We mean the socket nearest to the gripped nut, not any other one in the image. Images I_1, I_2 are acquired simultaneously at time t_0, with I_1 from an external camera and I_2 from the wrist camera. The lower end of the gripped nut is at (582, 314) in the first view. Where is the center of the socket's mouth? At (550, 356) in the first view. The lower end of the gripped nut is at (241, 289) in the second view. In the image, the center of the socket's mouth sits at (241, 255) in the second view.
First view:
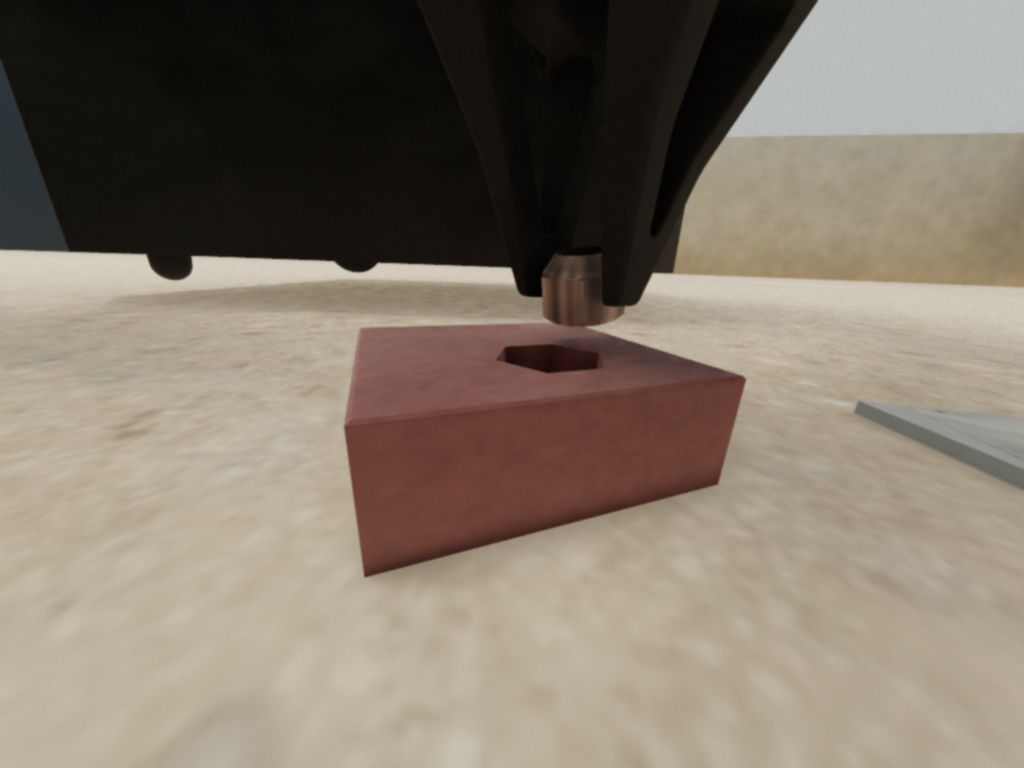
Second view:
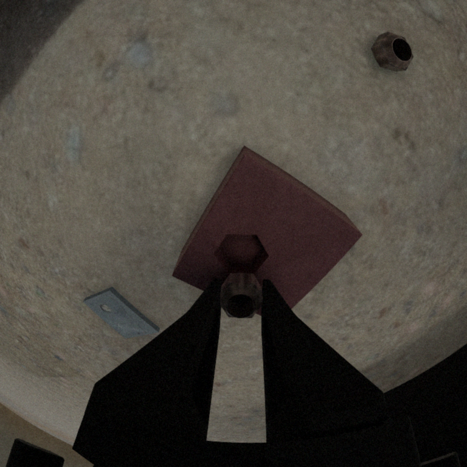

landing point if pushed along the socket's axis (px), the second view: (241, 278)
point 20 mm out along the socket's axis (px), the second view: (241, 281)
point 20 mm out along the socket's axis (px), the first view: (556, 265)
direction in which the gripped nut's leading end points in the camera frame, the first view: [0.09, 0.87, 0.48]

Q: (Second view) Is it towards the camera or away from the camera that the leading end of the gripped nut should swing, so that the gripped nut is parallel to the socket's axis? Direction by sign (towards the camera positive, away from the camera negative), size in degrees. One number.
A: 12

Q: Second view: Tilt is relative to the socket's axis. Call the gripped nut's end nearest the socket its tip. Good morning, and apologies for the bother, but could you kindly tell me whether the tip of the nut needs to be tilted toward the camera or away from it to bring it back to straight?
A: Toward
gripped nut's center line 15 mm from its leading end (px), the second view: (240, 306)

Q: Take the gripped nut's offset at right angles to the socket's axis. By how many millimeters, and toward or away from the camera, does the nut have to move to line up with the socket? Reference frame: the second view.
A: 14.9 mm toward the camera.

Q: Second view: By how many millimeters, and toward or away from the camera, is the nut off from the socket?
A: 14.9 mm away from the camera.
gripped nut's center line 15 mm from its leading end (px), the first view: (582, 253)
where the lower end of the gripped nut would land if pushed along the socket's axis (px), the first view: (579, 346)

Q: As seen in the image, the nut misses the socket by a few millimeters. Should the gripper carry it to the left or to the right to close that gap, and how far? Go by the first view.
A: To the left, 6.8 mm

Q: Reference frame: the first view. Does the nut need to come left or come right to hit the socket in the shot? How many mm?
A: Left, 6.8 mm

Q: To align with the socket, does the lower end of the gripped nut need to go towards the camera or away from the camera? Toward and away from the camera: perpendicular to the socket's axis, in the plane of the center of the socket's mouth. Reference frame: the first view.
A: towards

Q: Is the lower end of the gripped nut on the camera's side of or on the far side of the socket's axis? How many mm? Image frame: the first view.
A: far side, 13.2 mm
